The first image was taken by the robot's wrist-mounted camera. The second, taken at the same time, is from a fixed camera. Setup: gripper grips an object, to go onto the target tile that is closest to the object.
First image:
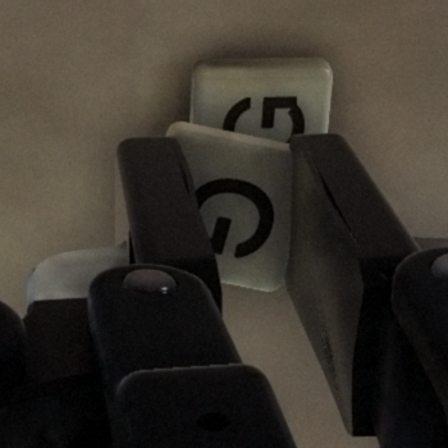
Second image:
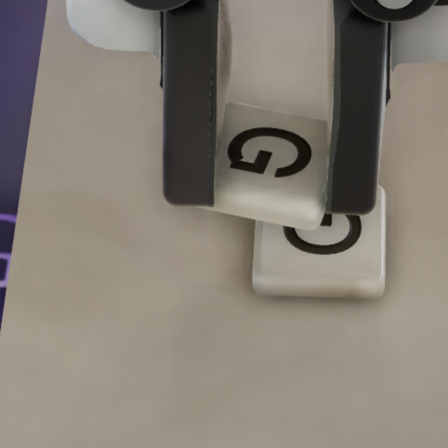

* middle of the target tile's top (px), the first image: [261, 132]
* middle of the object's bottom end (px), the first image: [222, 201]
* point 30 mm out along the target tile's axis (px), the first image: [301, 243]
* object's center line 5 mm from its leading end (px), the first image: [228, 214]
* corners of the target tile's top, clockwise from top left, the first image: [195, 70], [336, 67], [324, 191], [189, 193]
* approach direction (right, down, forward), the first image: [-0.01, -0.46, 0.89]
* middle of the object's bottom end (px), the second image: [269, 177]
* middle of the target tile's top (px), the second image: [320, 228]
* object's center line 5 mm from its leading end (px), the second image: [269, 149]
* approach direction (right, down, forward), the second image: [0.05, 0.67, 0.74]
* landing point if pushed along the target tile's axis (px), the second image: [269, 241]
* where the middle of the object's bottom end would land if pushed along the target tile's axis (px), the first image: [207, 150]

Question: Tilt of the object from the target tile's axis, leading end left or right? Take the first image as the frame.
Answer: left

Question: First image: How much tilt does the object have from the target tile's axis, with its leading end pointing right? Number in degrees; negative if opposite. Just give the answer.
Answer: -4.3

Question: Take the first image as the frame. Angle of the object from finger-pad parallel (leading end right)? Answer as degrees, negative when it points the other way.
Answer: -0.1

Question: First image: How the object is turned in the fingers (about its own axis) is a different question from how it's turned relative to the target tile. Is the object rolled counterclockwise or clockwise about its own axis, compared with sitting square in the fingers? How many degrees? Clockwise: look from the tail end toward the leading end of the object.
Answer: clockwise, 14.2°

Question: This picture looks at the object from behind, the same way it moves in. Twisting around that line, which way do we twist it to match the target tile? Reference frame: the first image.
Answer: Counterclockwise.

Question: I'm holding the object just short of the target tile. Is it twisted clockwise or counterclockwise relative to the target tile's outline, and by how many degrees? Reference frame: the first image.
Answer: Clockwise, 13.6 degrees.

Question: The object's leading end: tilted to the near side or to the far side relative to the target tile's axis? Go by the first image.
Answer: far side

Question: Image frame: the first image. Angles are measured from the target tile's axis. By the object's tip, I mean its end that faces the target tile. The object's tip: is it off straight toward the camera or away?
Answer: Away, by 9.1°.

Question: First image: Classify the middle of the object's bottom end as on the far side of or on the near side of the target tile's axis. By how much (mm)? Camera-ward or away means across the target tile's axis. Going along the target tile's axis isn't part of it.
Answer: far side, 0.2 mm
